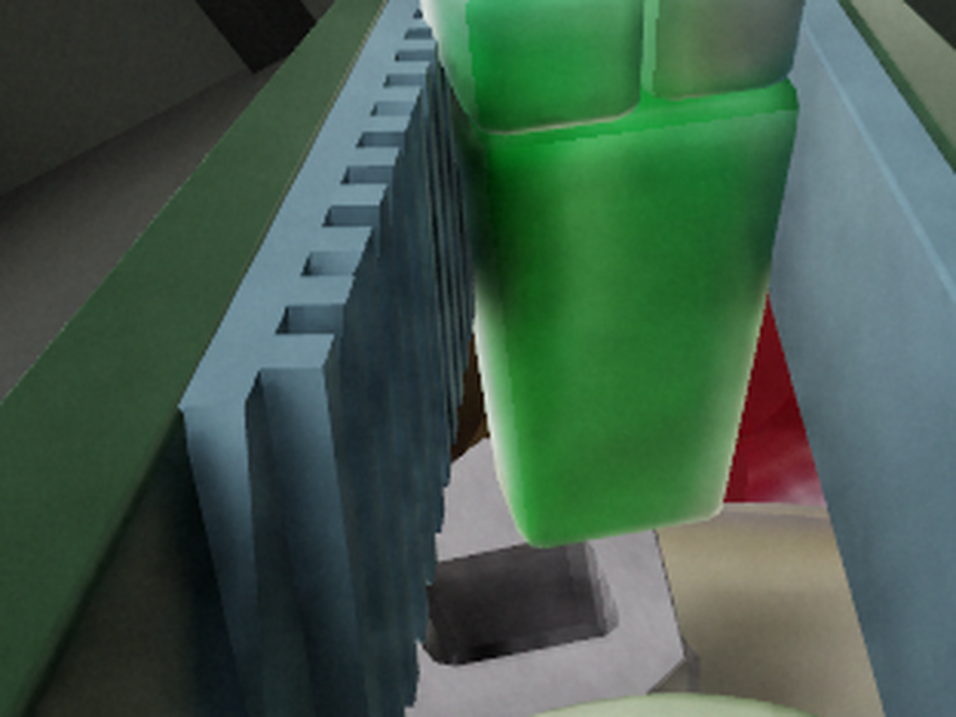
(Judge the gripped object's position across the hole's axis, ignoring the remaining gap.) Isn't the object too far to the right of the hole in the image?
Yes

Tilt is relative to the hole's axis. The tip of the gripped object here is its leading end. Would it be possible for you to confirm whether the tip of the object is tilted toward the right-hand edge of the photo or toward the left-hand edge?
It is tilted toward the left-hand edge.

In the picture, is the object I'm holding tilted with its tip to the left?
Yes
